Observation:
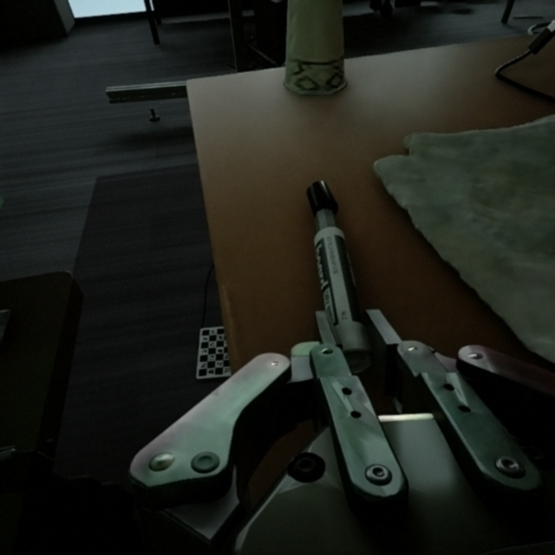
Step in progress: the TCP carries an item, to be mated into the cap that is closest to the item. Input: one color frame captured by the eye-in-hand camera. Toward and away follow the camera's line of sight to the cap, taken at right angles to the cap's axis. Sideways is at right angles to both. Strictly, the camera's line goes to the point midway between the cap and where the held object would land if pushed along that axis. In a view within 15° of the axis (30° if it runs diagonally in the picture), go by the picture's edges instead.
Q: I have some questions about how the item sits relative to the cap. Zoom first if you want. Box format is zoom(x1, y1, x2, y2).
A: zoom(270, 170, 370, 270)
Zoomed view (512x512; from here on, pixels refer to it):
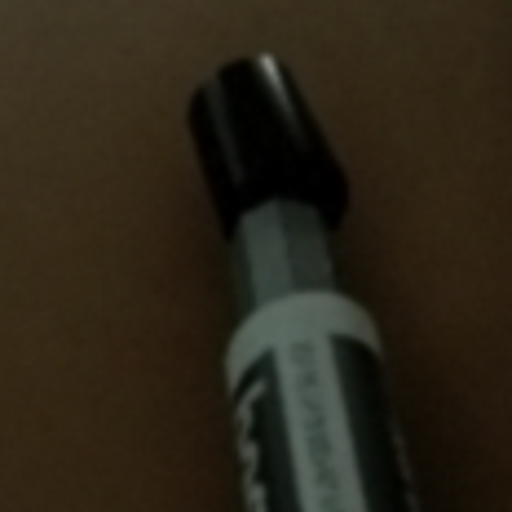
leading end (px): (280, 242)
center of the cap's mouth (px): (286, 212)
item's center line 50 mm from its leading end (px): (327, 486)
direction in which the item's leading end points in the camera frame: [-0.01, -0.66, 0.75]
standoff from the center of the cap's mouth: 3.7 mm
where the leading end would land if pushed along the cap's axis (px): (273, 225)

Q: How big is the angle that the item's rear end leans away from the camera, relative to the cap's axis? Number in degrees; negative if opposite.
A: -8.6

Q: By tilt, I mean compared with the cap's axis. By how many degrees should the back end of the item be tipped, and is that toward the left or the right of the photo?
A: 6.1°, toward the right.

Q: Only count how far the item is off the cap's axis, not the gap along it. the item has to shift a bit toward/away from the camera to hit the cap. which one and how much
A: toward, 1.2 mm

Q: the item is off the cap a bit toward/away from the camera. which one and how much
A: away, 1.2 mm
